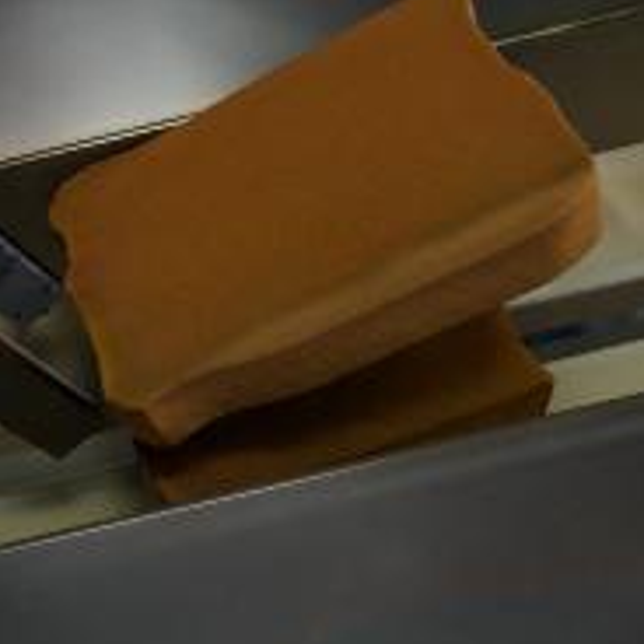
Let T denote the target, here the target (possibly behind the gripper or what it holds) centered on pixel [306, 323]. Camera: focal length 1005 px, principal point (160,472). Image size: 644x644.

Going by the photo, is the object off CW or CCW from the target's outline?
It's off 5° CW.
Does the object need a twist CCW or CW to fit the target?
It needs a 5° twist CCW.
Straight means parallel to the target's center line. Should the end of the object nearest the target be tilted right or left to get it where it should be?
left
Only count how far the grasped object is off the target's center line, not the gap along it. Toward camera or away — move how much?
3.6 mm toward the camera.
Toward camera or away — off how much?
3.6 mm away from the camera.
